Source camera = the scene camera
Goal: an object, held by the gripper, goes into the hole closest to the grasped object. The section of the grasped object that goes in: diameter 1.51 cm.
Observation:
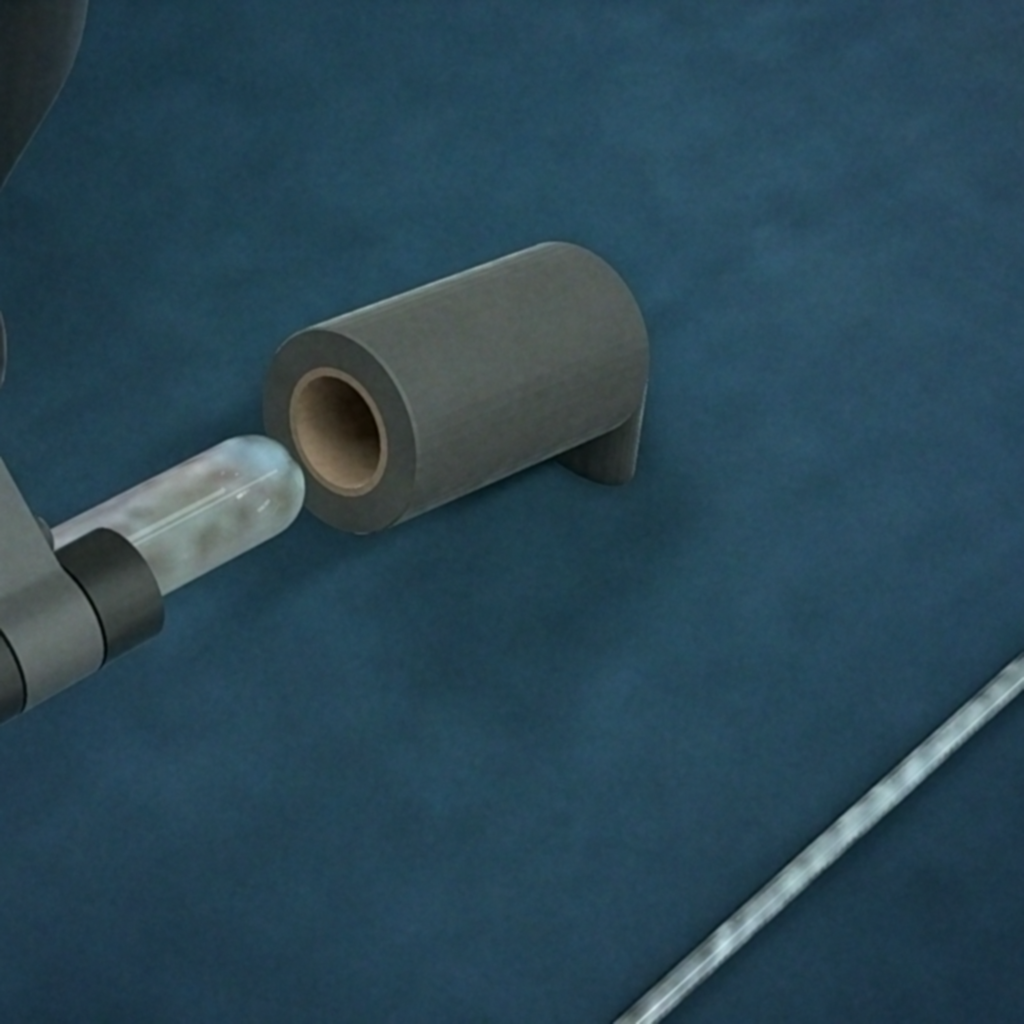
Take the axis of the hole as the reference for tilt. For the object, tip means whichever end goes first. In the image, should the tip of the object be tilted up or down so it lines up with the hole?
down

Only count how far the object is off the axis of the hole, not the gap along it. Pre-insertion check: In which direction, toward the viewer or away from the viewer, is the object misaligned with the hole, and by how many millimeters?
Toward the viewer, 1 mm

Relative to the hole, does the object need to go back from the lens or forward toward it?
Back from the lens, 1 mm.

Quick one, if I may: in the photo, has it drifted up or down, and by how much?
Down, 2 mm

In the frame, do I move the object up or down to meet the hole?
up

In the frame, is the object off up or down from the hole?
down

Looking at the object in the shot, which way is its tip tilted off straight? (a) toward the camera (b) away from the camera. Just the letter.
a

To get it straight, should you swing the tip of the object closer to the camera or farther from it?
farther
